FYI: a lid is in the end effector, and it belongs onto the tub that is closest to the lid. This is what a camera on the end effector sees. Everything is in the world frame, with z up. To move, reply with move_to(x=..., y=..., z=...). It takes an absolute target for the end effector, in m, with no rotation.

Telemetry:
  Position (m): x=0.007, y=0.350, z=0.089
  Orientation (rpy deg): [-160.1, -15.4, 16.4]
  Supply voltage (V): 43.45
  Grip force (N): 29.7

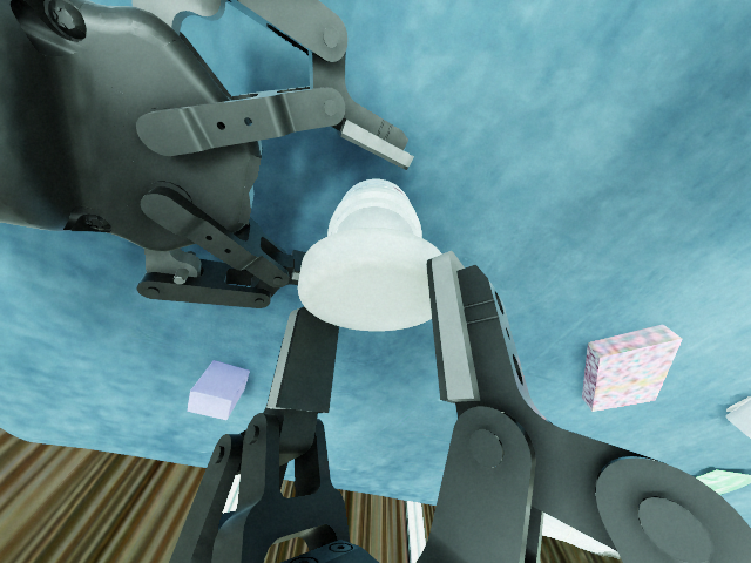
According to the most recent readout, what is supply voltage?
43.45 V

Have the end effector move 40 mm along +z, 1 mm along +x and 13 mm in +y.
move_to(x=0.008, y=0.363, z=0.129)
